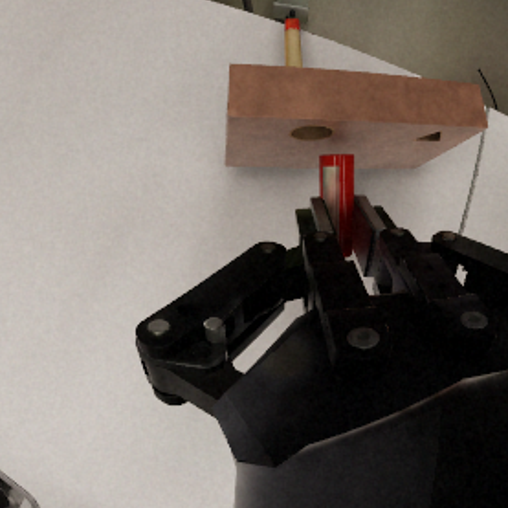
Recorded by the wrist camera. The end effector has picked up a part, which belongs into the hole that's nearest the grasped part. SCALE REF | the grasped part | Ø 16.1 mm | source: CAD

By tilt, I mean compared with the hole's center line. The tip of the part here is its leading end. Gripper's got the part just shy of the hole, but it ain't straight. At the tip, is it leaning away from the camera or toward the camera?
Toward

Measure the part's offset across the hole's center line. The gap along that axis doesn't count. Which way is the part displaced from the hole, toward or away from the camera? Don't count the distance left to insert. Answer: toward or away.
away

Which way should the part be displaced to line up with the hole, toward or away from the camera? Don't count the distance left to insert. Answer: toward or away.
toward

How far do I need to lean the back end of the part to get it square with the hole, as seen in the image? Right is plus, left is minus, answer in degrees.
2°

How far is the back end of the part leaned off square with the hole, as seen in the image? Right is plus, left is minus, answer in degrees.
-2°

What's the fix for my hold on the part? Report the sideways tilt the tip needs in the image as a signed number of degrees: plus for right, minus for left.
-2°

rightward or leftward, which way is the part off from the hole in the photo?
rightward

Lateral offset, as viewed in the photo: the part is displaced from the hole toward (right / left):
Right

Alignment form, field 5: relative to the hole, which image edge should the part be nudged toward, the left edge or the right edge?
Left edge
